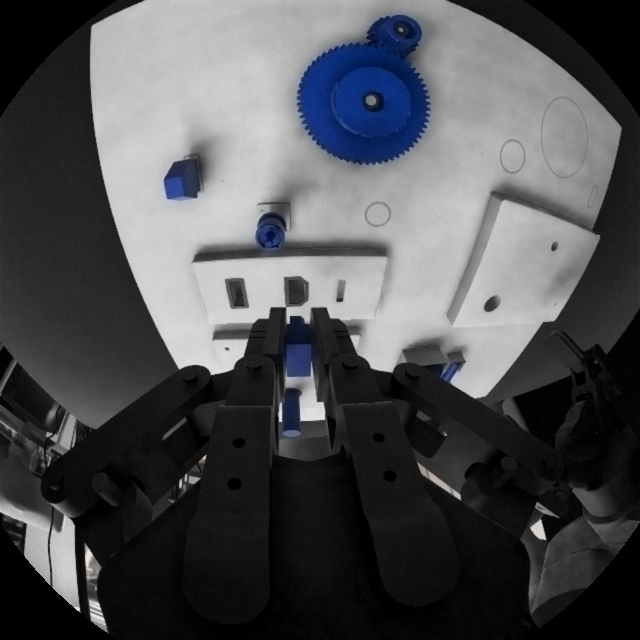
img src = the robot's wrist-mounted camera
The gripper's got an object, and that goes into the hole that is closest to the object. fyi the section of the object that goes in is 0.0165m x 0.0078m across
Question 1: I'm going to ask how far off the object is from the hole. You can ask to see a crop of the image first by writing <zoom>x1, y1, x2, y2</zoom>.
<zoom>220, 260, 380, 420</zoom>
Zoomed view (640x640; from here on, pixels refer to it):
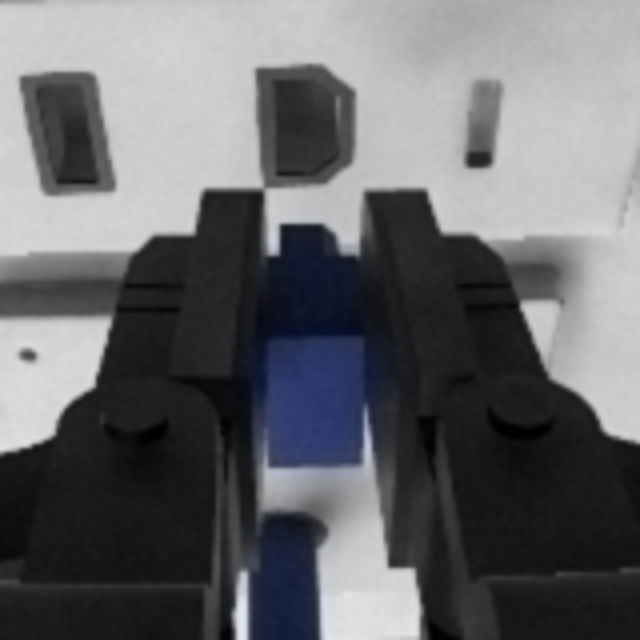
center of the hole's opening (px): (306, 129)
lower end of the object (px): (307, 274)
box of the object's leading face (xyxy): [278, 223, 337, 321]
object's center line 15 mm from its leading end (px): (311, 346)
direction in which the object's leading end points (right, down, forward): [-0.10, -0.57, 0.81]
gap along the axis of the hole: 27.5 mm
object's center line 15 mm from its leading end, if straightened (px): (310, 358)
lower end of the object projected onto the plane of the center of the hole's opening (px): (303, 149)
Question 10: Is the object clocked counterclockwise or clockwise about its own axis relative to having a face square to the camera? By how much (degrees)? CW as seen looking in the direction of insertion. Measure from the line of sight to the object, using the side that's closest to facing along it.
clockwise, 3°
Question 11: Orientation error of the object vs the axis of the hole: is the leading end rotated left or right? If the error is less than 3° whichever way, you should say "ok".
ok
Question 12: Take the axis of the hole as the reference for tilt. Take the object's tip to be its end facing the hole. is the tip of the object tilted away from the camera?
yes
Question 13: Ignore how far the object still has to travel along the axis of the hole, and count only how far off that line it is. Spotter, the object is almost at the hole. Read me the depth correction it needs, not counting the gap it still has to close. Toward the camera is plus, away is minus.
+3.8 mm
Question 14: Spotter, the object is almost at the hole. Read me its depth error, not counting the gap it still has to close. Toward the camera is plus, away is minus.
-3.8 mm
